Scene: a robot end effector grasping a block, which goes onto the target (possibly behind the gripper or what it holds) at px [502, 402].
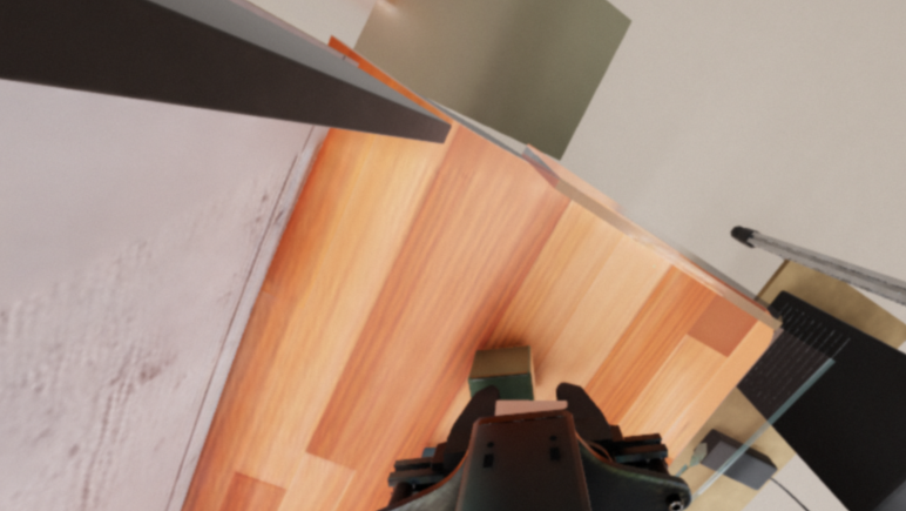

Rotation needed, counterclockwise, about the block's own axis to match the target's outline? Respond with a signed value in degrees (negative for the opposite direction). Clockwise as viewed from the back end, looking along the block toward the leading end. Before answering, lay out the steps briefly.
Across its leading end, its midline runs from (495, 427) to (564, 427)
Matched to the target, that would run from (496, 431) to (564, 424)
So it's rolled about 8° clockwise
So: 8
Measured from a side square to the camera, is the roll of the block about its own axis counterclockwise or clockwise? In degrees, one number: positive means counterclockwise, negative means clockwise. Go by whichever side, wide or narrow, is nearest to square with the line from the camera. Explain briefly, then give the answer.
Across its leading end, its midline runs from (495, 427) to (564, 427)
Square to the camera, that would run from (495, 429) to (564, 426)
So it's rolled about 3° clockwise
So: -3
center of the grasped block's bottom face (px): (530, 427)
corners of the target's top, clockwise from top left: (466, 378), (531, 372), (536, 424), (475, 430)
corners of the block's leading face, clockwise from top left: (496, 398), (567, 399), (562, 454), (495, 454)
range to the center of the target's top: 19.4 cm
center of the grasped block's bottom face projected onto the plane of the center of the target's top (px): (530, 401)
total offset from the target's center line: 13.1 mm
